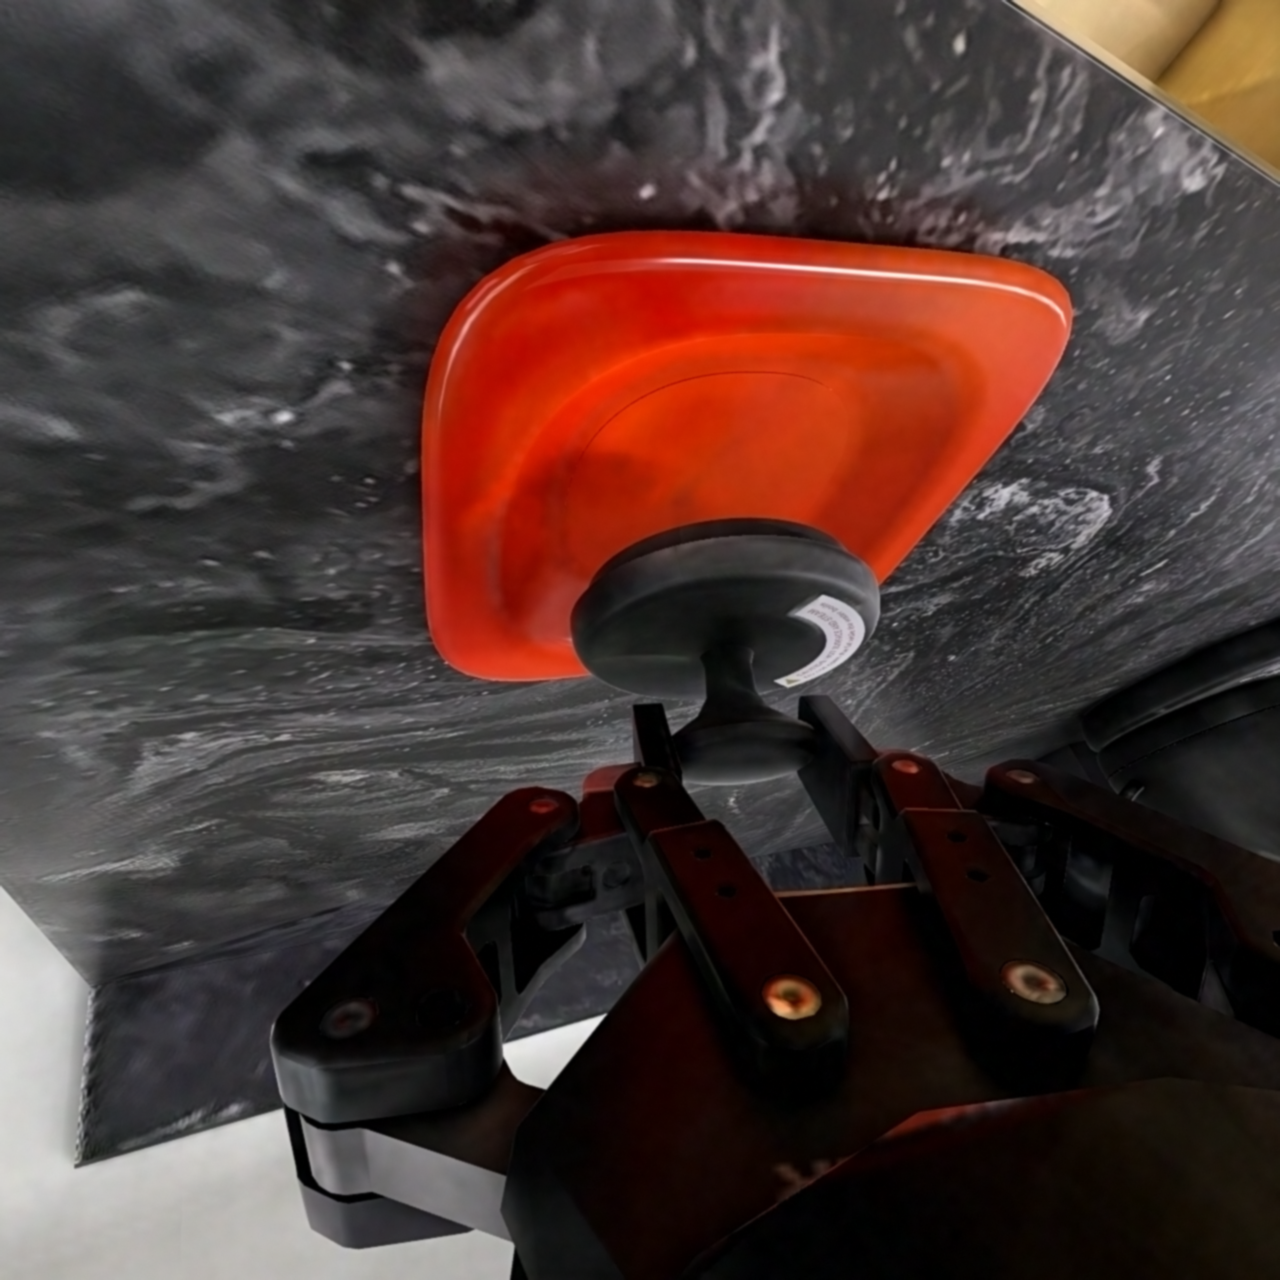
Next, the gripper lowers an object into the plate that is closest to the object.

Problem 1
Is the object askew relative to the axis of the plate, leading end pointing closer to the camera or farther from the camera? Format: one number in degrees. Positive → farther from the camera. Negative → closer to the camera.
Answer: 0
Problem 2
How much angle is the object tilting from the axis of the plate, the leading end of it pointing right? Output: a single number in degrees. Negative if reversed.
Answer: 12
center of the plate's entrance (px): [722, 532]
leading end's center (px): [718, 593]
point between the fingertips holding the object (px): [729, 736]
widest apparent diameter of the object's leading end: 267 px
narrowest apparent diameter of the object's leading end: 127 px
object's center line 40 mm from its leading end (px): [738, 746]
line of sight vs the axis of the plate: 57 degrees
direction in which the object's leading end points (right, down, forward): [-0.07, -0.90, 0.42]
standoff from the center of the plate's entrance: 18 mm
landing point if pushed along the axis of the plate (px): [697, 539]
